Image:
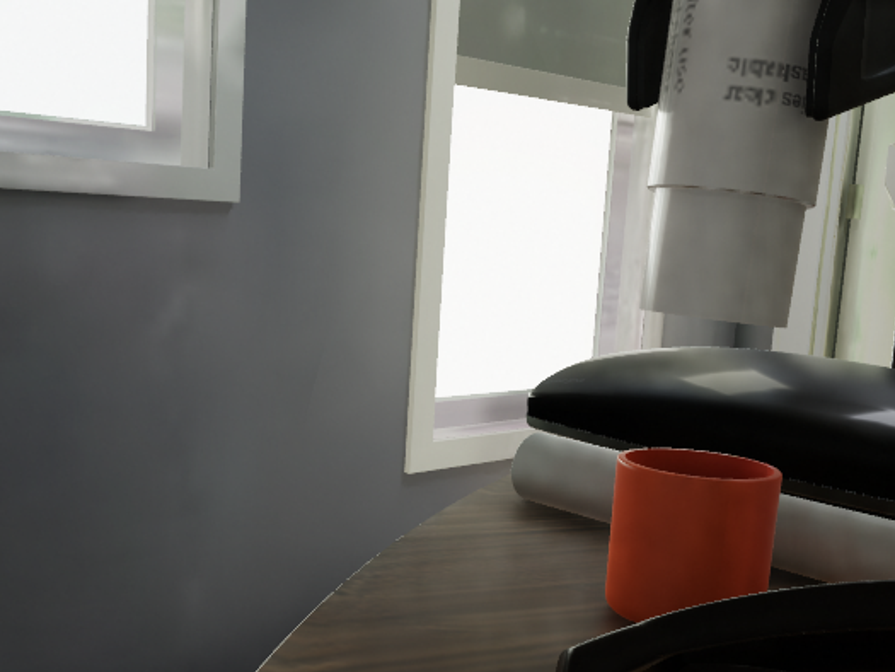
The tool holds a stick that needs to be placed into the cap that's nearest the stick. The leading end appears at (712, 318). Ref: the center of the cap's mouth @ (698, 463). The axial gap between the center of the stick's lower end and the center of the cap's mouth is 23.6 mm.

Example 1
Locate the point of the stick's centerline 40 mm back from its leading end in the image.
(749, 64)

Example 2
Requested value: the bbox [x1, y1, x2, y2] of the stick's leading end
[639, 308, 786, 328]

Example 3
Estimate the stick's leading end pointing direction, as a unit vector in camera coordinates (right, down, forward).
[-0.12, 0.99, 0.11]

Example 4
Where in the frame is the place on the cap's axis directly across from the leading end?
(714, 318)

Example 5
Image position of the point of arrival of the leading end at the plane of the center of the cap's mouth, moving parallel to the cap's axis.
(696, 462)

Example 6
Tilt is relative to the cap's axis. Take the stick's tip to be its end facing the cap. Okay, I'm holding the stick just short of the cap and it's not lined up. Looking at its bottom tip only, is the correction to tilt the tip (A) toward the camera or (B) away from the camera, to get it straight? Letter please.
B

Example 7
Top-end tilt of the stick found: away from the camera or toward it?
The top end is tilted 2° away from the camera.

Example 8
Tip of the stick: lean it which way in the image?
Right

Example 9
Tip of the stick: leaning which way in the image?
Left

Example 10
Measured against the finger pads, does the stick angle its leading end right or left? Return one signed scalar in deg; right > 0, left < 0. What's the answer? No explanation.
0
